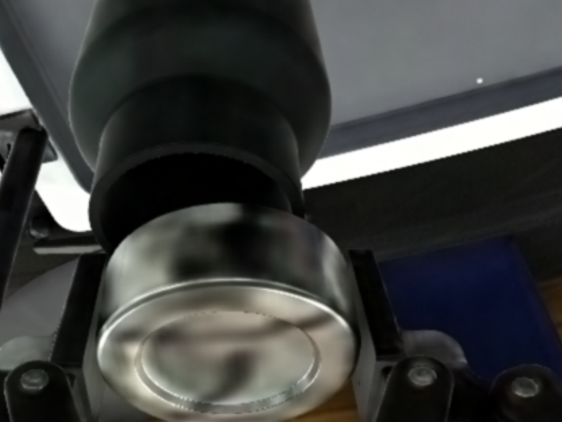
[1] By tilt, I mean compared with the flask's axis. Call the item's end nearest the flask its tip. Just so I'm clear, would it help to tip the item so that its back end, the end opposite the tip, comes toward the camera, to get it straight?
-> No
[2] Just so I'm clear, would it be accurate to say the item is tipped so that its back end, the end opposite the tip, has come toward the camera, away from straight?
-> Yes
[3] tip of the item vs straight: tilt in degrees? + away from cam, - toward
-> +5°
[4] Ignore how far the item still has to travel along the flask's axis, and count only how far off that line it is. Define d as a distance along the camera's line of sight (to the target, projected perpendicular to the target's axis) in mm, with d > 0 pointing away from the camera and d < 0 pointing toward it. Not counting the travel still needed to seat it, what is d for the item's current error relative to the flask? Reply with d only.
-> 15.5
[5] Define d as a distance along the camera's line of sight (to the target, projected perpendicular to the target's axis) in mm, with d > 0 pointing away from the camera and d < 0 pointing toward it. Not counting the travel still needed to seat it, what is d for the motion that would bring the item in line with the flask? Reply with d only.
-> -15.5
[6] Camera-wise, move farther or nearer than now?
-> Nearer
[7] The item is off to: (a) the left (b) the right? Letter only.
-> b
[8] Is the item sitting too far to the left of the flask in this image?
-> No
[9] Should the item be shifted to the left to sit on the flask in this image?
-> Yes
